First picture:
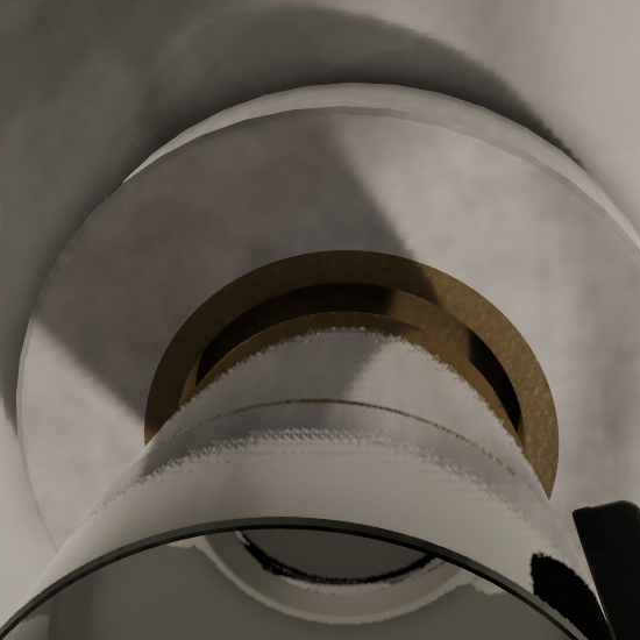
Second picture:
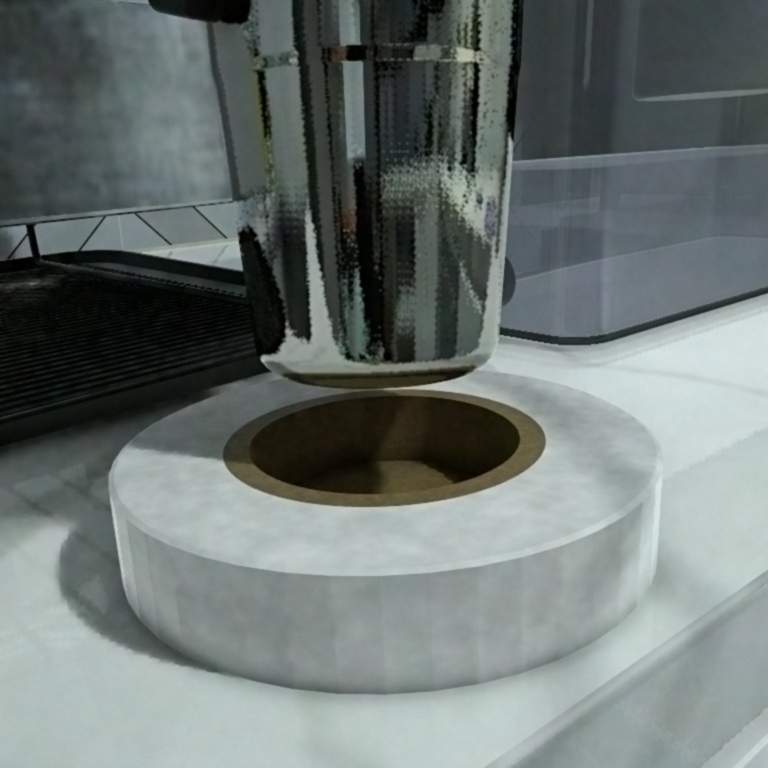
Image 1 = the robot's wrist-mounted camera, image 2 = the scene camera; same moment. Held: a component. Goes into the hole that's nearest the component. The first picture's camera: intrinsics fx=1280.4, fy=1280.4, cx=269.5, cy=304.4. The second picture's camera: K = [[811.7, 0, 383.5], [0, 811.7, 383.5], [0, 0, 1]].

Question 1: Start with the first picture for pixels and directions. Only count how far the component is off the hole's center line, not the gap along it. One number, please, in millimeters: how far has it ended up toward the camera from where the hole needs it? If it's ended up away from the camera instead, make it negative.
+5 mm
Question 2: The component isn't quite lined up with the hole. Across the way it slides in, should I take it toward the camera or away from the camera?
away
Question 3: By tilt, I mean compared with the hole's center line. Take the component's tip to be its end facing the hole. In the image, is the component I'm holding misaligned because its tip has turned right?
No
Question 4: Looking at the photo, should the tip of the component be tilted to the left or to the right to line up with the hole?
To the right.
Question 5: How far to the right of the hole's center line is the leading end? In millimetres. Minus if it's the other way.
0
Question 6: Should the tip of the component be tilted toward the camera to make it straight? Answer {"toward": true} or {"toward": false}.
{"toward": true}
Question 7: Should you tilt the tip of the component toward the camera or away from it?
toward
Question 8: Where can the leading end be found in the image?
[345, 462]
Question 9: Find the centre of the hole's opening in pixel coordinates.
[346, 448]
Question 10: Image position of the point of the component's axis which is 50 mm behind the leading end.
[327, 616]
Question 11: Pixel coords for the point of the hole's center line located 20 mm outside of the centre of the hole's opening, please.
[336, 503]
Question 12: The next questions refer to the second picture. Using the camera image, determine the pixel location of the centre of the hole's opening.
[384, 437]
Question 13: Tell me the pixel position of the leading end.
[378, 369]
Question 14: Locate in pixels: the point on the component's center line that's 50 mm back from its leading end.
[371, 138]
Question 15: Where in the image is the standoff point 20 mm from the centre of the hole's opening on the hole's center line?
[380, 351]
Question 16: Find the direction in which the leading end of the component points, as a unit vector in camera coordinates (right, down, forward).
[0.03, 0.98, 0.21]
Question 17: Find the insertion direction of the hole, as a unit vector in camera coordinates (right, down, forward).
[0.04, 0.96, 0.29]
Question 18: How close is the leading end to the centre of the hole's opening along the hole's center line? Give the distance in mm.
15 mm
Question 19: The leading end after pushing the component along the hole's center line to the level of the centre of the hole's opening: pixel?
[381, 430]
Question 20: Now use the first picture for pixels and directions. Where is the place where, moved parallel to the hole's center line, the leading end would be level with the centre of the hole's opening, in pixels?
[352, 424]
